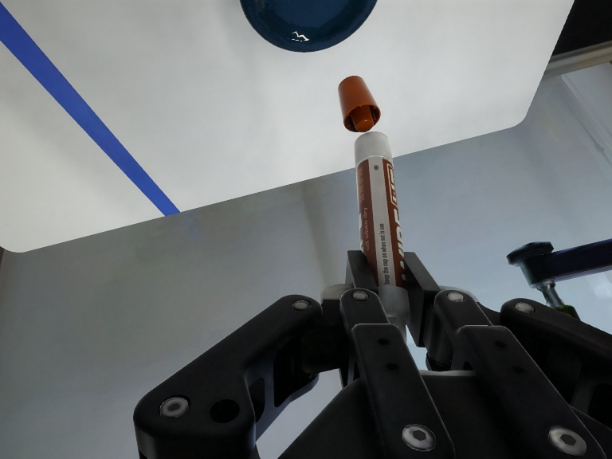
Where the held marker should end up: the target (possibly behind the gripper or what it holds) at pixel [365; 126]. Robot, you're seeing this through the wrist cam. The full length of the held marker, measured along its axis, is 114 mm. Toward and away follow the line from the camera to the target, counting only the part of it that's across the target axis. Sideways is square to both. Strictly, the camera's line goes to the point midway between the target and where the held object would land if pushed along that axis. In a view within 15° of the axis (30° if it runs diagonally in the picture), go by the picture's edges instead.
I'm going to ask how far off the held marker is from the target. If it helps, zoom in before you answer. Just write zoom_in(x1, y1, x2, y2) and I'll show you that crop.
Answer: zoom_in(320, 90, 430, 200)
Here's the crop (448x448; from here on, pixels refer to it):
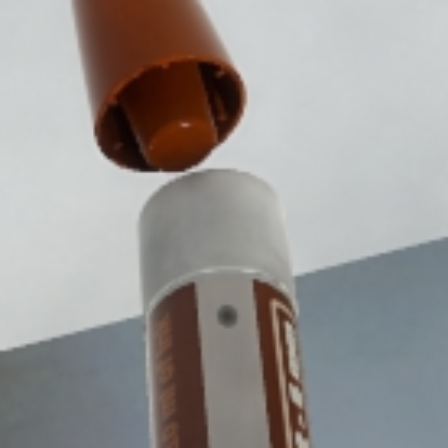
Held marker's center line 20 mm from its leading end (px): [221, 346]
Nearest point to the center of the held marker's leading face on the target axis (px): [191, 176]
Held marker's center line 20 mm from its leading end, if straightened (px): [255, 350]

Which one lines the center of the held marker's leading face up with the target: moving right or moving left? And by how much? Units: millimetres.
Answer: 0 mm

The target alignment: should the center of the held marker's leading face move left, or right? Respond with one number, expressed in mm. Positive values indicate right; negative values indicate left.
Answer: 0

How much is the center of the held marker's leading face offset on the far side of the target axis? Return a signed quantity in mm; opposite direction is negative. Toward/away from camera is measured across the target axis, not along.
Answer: 9

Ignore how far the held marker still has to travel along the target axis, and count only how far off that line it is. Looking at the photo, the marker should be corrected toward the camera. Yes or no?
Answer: Yes
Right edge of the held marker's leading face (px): [283, 203]

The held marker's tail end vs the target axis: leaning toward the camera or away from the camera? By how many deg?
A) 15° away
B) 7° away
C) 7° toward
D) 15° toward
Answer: C
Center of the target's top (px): [182, 150]
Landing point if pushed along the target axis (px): [201, 195]

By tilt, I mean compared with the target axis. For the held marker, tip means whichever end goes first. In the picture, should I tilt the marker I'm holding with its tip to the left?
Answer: Yes

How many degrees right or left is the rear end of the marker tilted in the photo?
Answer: 10° left.
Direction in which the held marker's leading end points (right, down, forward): [0.02, -0.84, 0.55]
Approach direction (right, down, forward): [-0.18, -0.85, 0.50]
